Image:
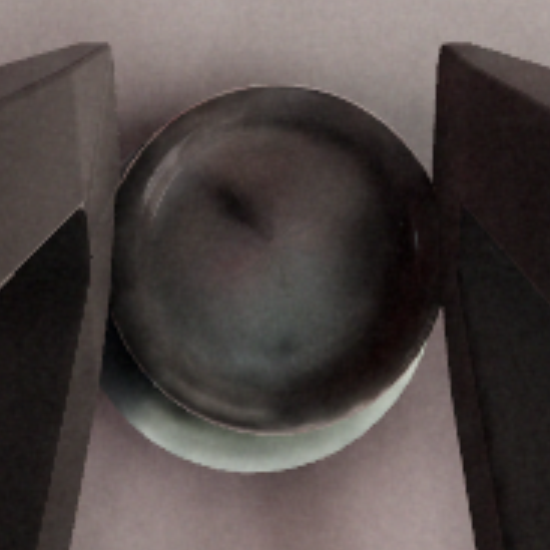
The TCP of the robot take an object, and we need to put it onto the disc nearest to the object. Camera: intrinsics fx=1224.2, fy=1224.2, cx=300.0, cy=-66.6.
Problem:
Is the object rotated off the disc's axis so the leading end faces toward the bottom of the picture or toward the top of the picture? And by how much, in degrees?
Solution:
Down, 2.2°
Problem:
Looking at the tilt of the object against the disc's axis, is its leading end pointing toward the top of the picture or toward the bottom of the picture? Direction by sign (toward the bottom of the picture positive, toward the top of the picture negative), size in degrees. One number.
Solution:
2.2
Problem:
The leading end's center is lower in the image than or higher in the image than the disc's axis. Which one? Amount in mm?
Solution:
Higher, 1 mm
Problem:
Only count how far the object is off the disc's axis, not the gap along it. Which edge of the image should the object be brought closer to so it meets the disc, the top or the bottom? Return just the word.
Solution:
bottom
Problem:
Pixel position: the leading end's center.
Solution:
(276,253)
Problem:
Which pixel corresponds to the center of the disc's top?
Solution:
(254,272)
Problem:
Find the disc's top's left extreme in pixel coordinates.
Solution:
(73,271)
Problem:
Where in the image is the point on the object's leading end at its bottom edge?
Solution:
(274,435)
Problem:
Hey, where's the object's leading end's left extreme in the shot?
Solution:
(107,253)
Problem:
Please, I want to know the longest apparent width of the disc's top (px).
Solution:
370 px
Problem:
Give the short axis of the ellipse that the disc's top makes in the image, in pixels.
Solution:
358 px
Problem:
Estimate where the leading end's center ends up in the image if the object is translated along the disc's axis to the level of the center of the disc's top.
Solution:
(276,262)
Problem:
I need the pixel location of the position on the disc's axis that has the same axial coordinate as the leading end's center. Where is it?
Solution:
(253,263)
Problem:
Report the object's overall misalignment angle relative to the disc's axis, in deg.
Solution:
2.2°
